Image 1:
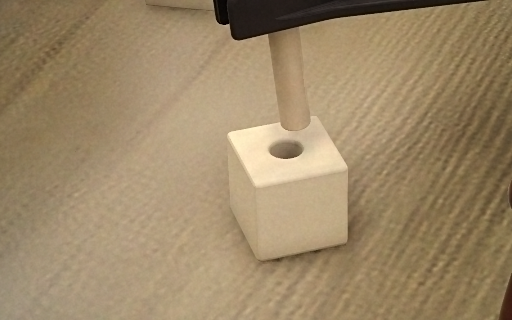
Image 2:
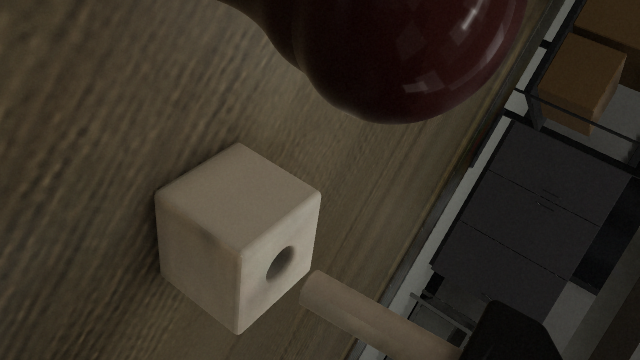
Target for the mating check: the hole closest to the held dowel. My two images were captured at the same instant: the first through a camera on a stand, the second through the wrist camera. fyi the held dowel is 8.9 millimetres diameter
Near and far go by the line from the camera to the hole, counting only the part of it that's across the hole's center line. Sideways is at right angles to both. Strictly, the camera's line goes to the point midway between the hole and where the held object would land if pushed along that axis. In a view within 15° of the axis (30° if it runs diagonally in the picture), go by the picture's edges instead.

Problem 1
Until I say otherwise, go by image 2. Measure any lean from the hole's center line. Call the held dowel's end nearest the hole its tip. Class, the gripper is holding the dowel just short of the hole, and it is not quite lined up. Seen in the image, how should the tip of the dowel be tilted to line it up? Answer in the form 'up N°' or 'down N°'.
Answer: up 5.1°
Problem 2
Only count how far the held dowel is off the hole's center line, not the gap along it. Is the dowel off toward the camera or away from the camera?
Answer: toward the camera
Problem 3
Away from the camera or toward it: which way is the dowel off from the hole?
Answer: toward
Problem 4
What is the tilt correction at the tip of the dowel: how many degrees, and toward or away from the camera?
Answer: 2.8° away from the camera
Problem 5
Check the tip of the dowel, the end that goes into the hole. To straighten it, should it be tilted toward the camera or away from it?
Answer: Away from it
